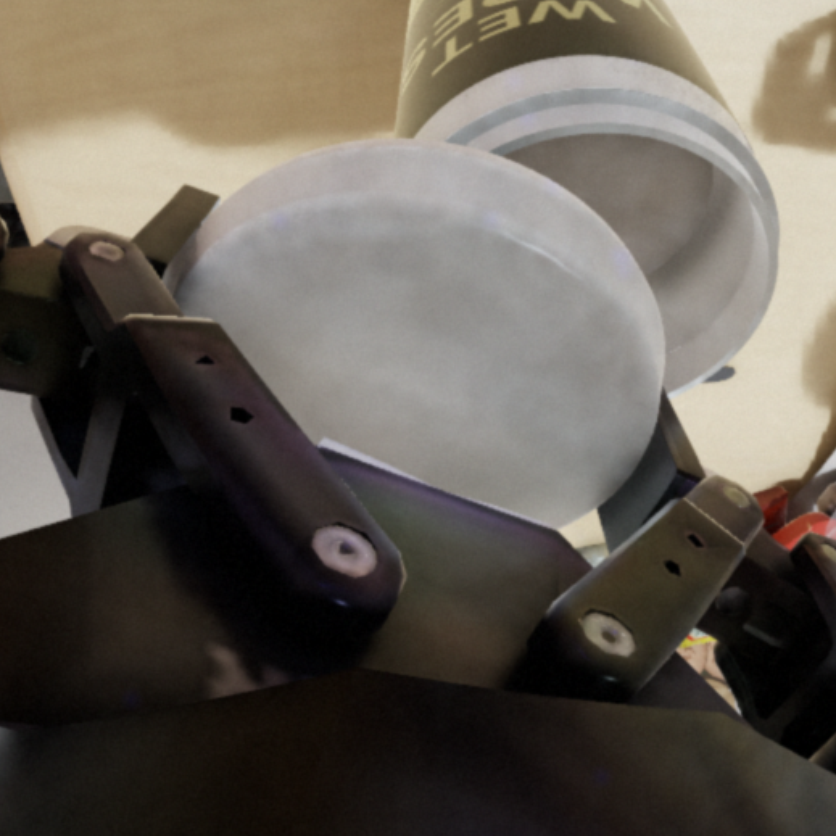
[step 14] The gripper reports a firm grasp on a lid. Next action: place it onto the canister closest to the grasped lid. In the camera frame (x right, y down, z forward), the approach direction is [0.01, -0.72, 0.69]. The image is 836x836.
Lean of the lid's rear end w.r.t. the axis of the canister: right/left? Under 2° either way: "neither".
Left

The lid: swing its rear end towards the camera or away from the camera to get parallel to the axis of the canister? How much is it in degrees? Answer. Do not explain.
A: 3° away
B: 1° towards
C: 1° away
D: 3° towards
A

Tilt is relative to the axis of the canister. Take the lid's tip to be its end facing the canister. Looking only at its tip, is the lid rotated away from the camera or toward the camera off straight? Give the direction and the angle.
Away from the camera, 3°

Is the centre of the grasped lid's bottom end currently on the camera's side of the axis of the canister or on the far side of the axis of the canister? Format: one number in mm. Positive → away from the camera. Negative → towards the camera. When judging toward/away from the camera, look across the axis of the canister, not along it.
-8

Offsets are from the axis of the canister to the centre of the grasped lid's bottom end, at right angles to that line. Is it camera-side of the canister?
Yes.

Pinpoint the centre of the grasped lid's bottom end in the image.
(414, 353)

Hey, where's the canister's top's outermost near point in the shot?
(594, 122)

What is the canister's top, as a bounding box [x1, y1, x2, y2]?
[396, 126, 780, 419]

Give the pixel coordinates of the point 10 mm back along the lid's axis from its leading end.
(407, 393)

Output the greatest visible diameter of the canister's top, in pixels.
387

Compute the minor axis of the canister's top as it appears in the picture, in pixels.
293

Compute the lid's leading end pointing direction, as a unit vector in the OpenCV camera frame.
[0.10, -0.68, 0.72]

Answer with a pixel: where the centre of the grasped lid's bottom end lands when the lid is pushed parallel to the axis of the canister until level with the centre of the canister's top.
(419, 275)

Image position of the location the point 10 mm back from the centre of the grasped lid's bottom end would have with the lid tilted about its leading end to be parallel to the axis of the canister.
(412, 396)
